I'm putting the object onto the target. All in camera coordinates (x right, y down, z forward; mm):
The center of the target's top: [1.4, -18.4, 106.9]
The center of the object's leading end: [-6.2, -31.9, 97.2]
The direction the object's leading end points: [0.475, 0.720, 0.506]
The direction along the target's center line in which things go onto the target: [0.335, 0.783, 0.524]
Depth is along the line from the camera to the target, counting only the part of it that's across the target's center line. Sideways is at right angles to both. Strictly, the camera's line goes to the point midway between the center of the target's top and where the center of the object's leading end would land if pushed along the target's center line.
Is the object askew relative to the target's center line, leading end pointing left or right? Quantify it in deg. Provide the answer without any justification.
right, 9°
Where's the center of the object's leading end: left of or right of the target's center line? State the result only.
left
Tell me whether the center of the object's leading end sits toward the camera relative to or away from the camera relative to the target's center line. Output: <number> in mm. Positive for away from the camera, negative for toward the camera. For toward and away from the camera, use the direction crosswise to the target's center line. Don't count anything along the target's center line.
-0.4
